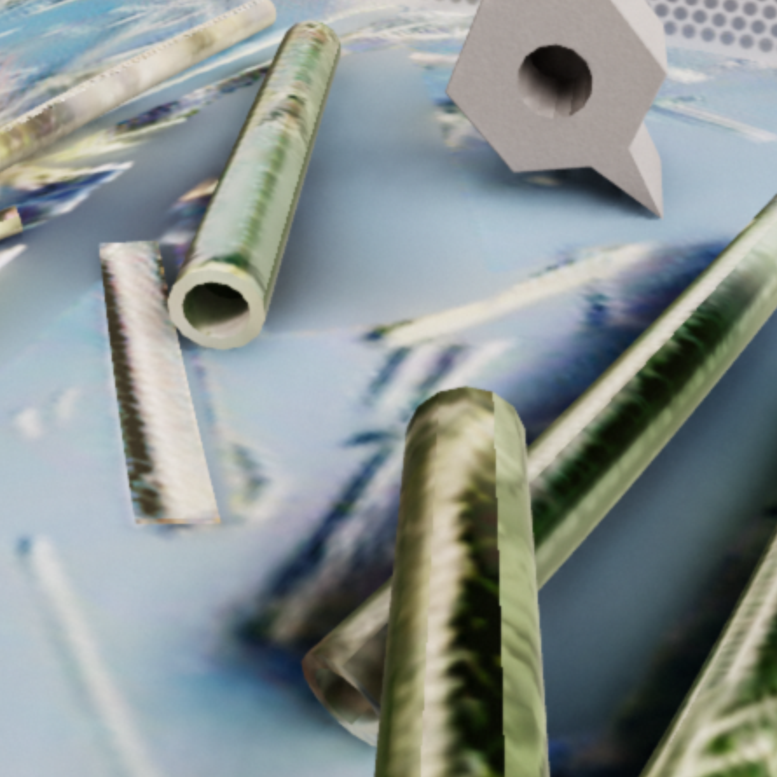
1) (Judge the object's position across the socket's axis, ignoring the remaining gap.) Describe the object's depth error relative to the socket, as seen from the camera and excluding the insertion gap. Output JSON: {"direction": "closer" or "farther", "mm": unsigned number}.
{"direction": "farther", "mm": 5.7}
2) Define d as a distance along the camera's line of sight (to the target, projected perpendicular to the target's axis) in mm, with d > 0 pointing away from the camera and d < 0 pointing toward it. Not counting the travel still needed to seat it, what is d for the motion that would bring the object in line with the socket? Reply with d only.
-5.7
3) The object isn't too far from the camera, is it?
Yes, it is.
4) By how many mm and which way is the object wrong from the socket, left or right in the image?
3.8 mm left
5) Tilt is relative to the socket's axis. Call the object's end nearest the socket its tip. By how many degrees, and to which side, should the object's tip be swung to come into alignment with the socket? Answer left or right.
7.5 degrees, right
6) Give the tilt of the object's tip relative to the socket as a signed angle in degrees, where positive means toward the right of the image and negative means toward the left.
-7.5°
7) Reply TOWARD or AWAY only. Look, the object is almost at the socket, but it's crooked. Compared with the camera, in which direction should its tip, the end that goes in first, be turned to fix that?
TOWARD
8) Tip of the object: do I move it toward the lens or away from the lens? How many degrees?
Toward the lens, 8.2°
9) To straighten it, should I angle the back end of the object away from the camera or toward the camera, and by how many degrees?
Away from the camera, 8.2 degrees
